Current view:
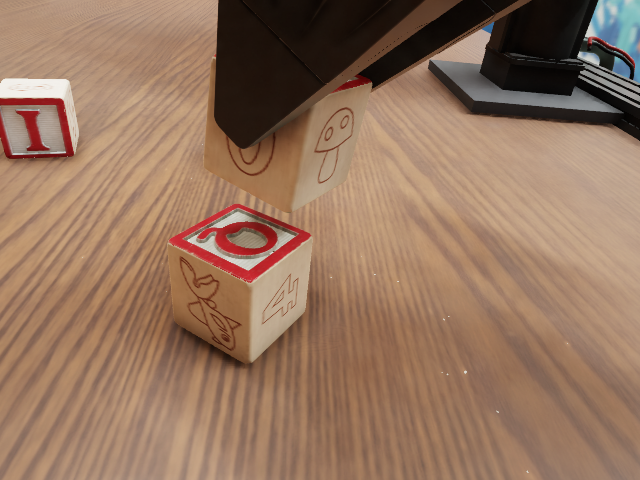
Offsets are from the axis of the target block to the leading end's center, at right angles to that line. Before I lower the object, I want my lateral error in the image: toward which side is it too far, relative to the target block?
The right.

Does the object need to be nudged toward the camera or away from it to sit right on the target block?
Toward it

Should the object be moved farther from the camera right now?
No

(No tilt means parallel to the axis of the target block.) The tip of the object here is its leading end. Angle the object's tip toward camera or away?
toward

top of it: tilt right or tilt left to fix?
left
